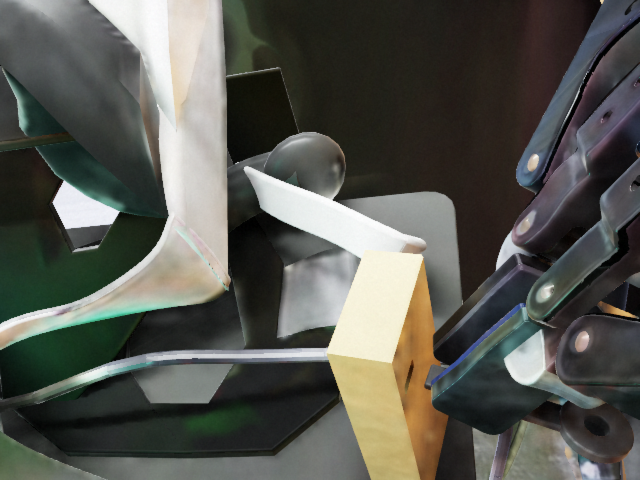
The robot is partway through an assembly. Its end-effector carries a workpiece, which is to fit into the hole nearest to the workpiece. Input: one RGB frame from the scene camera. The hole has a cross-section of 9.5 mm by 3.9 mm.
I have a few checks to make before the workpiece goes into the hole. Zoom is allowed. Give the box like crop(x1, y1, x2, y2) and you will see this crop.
crop(370, 310, 470, 410)
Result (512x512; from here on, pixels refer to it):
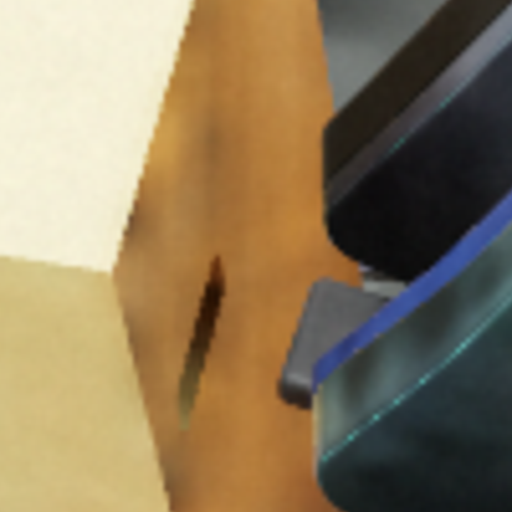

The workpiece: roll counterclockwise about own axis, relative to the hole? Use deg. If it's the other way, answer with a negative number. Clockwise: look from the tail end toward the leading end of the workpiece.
-9

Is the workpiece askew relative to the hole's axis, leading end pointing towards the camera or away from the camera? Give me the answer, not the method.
Towards

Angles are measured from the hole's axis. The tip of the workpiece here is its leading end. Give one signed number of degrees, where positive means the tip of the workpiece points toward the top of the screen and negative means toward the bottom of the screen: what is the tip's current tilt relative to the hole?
9

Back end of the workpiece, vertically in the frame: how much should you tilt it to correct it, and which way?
9°, up

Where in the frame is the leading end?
(293, 335)

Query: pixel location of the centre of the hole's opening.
(200, 341)

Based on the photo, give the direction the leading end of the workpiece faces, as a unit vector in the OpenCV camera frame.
[-0.94, -0.27, 0.23]

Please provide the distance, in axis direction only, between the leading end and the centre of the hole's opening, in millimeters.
4.2 mm

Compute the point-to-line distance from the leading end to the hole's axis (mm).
2.9 mm
